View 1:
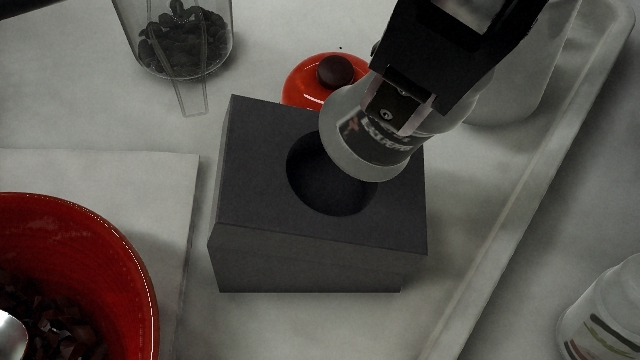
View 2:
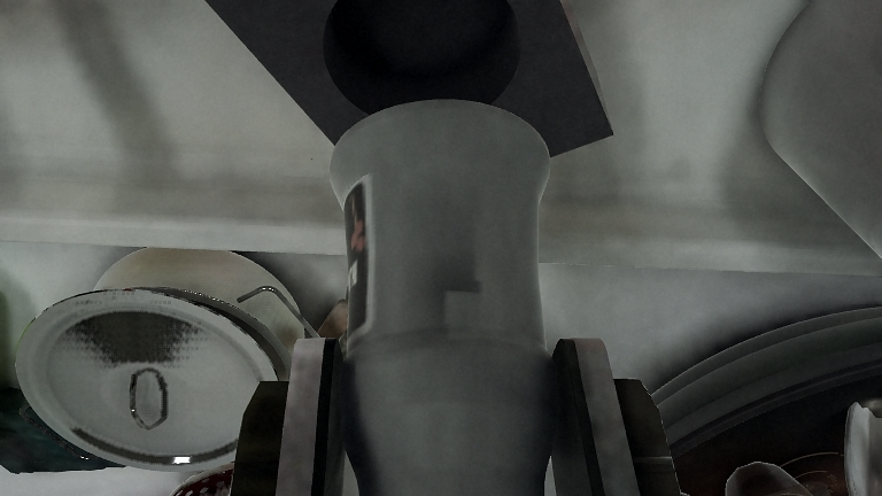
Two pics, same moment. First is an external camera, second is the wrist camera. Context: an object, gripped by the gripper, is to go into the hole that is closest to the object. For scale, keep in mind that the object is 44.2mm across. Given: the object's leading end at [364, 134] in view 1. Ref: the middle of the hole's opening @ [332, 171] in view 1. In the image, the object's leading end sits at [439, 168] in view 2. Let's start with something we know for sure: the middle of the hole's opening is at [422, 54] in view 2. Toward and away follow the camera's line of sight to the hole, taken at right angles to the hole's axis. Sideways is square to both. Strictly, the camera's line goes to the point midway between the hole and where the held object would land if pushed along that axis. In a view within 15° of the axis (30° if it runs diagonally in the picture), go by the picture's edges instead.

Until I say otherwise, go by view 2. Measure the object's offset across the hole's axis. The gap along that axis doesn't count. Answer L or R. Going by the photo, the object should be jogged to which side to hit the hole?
L
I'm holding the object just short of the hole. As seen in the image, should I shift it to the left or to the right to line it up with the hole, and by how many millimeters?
To the left, 2.8 mm
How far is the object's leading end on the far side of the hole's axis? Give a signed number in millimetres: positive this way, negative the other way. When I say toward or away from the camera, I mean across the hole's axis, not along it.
2.3
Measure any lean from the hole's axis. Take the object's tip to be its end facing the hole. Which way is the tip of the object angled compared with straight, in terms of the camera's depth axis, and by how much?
Toward the camera, 9.7°
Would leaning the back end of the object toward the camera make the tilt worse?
No
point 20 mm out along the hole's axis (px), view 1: [346, 151]
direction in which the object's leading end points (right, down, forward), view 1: [-0.42, 0.34, 0.84]
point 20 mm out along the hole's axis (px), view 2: [424, 112]
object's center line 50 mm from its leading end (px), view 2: [448, 415]
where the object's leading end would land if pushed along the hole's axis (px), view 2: [434, 61]
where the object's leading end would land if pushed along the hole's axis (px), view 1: [339, 170]
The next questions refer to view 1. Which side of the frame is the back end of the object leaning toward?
Right
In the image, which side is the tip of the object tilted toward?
Left
